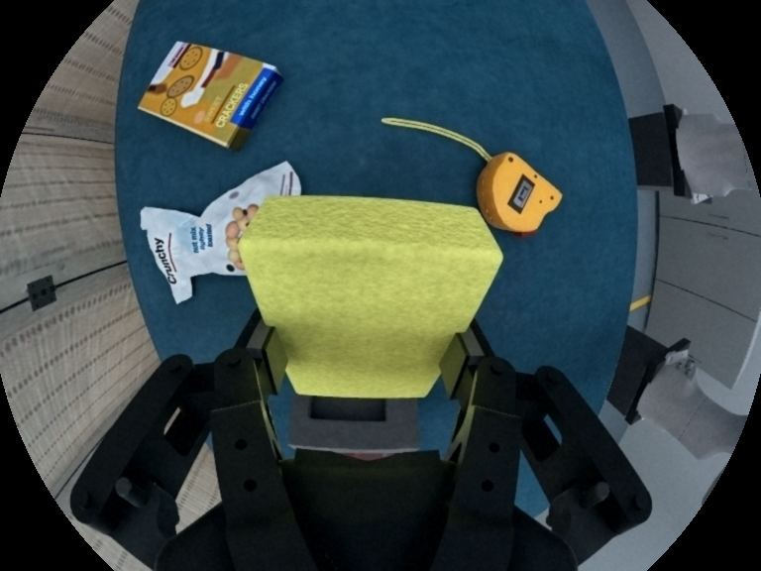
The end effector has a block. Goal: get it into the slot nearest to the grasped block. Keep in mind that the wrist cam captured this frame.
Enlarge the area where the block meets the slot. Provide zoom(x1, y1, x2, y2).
zoom(110, 90, 480, 460)
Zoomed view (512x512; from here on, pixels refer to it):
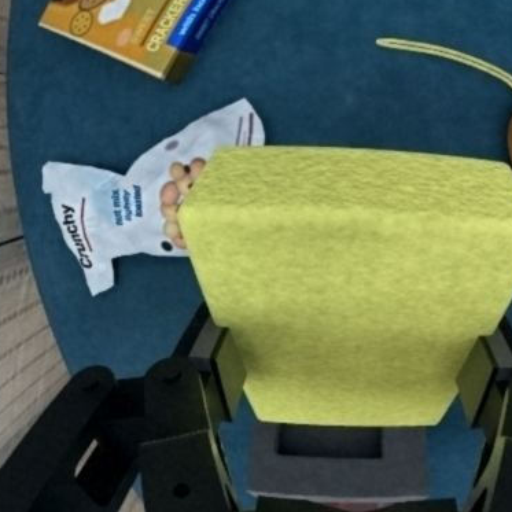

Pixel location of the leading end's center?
(348, 396)

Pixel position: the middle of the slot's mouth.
(329, 436)

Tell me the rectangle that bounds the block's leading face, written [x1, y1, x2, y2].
[257, 364, 438, 426]

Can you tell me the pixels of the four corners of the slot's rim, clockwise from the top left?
(277, 412), (382, 416), (384, 458), (273, 454)

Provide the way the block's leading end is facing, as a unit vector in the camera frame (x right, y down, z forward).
[-0.09, 0.69, 0.71]

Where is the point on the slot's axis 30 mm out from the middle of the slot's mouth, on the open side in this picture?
(328, 422)

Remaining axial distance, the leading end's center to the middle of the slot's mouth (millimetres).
Hard to tell from this far: probably 103 to 130 mm. A closer look would settle it.

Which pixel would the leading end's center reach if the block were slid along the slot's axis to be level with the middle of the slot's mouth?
(344, 458)

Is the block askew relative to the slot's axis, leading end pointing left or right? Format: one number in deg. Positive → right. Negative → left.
0

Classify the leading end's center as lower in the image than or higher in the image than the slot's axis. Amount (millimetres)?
lower, 15.6 mm

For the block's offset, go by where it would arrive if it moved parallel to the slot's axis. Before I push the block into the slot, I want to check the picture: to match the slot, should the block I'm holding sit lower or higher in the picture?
higher

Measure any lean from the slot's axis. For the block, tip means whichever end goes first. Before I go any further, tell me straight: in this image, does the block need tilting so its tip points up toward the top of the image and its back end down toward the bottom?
Yes

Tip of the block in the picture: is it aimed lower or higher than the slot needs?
lower

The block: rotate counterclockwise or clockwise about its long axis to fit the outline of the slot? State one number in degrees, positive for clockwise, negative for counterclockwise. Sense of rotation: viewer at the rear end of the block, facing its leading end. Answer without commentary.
0
